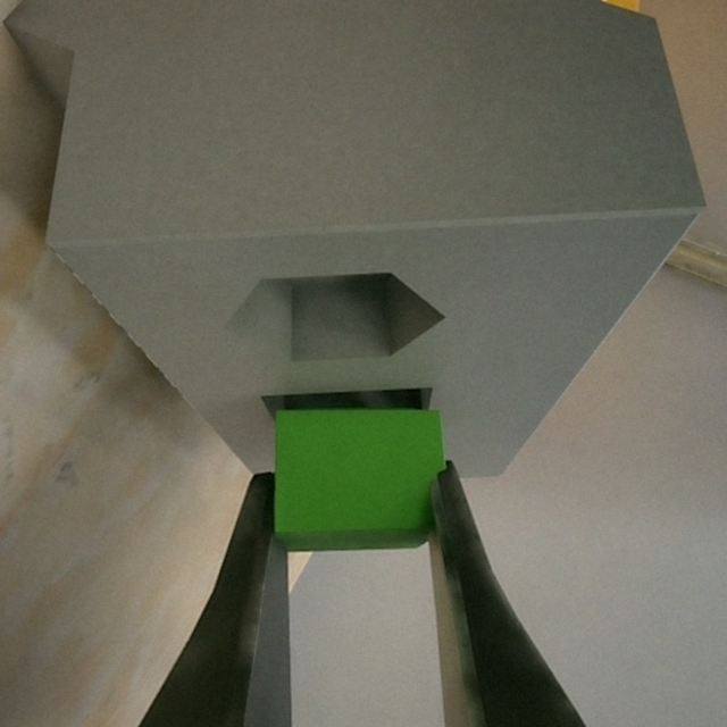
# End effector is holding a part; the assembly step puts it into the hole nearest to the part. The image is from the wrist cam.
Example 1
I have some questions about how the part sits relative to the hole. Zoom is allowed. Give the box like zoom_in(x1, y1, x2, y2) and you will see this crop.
zoom_in(200, 290, 540, 630)
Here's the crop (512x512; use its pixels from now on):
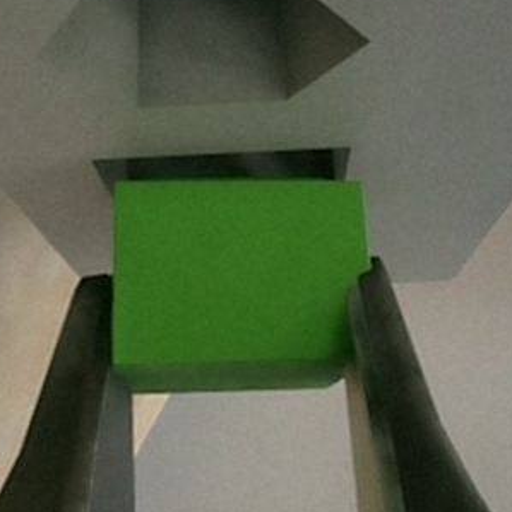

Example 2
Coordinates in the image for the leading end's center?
(227, 205)

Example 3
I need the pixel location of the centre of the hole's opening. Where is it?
(227, 191)

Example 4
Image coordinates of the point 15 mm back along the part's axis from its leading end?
(231, 311)

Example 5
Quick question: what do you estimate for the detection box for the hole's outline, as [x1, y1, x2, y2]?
[90, 146, 351, 226]

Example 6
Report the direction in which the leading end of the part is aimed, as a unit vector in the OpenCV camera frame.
[-0.04, -0.93, 0.38]

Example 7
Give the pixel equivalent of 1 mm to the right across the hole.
7.0

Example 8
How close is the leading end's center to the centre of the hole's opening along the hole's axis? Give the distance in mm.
3 mm

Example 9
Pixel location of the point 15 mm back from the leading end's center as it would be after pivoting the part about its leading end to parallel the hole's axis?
(231, 311)

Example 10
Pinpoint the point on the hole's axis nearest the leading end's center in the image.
(227, 208)

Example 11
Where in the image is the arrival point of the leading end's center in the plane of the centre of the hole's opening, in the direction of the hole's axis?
(226, 187)

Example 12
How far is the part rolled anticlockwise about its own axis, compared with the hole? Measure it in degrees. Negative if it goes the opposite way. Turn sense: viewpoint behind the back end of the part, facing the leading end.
-9

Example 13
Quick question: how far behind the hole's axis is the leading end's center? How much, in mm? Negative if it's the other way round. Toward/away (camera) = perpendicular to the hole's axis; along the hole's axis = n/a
-2

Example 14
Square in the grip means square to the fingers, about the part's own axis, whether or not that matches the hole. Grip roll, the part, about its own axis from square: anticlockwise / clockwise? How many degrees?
9° clockwise

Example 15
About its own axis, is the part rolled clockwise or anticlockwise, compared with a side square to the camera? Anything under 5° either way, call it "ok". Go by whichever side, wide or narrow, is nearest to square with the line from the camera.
Clockwise

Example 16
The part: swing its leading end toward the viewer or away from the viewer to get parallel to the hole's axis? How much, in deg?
1° toward
